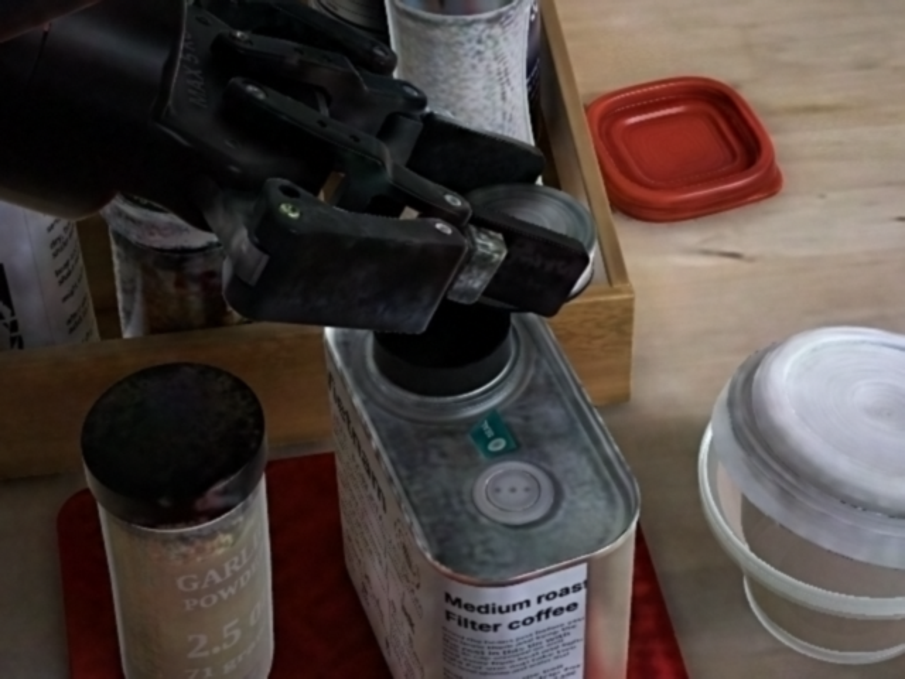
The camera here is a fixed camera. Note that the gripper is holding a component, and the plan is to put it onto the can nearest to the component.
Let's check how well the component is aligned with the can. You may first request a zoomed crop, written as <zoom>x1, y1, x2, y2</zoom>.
<zoom>290, 130, 790, 630</zoom>
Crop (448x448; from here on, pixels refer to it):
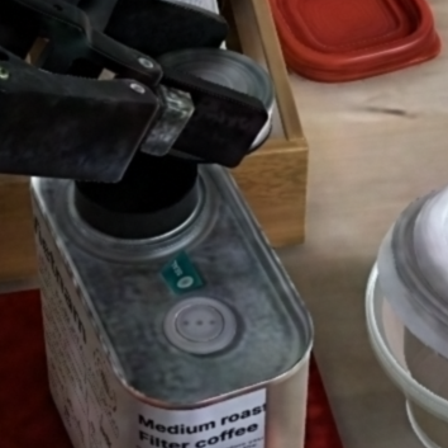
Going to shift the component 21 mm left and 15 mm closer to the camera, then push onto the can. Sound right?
No. Tilt the component's tail end 2° left and 6° closer to the camera, pivoting on its bottom. Then make that move, and guide it straight on.
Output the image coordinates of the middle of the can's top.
[135, 170]
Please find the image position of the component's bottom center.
[202, 120]
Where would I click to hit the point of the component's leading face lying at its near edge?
[205, 164]
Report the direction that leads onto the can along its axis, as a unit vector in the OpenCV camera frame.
[0.02, 0.69, 0.72]
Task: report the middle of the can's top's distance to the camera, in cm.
58.6 cm
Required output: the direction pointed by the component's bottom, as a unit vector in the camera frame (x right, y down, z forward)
[-0.01, 0.77, 0.64]
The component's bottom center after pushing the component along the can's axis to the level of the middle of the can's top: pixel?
[202, 134]
